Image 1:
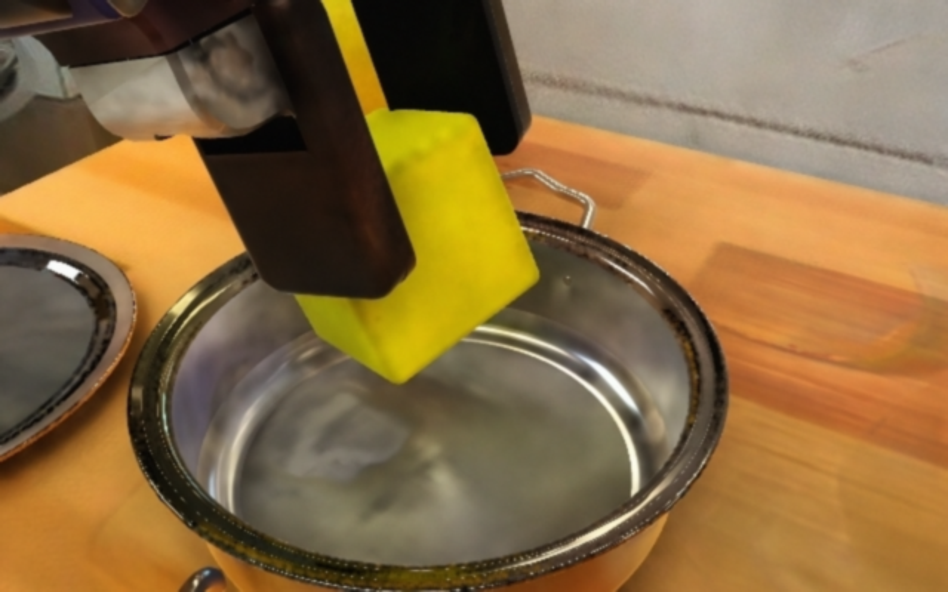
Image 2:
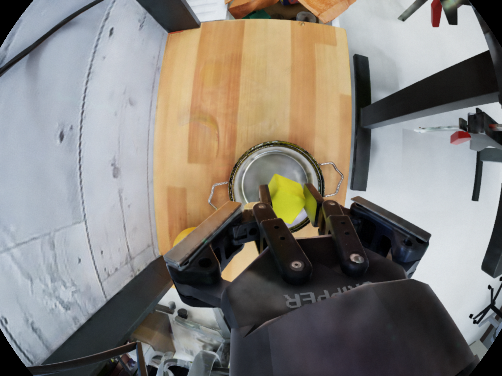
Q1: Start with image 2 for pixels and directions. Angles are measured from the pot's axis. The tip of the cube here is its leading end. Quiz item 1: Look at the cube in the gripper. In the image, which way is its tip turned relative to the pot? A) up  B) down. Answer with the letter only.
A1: A

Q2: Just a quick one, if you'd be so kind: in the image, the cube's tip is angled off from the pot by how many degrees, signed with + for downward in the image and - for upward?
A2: -21°

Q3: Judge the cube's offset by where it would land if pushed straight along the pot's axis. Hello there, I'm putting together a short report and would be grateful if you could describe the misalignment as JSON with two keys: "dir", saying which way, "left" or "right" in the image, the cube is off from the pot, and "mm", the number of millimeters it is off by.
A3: {"dir": "right", "mm": 3.6}

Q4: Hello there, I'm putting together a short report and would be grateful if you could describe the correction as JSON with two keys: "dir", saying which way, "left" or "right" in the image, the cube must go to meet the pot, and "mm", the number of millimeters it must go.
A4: {"dir": "left", "mm": 3.6}

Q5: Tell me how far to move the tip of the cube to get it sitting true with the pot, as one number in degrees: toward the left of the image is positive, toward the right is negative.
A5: -5°

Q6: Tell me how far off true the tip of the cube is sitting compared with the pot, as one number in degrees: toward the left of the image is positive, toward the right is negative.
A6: 5°

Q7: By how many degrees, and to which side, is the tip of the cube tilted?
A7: 5° to the left

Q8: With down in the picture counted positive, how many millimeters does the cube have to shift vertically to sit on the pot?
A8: 1.7 mm
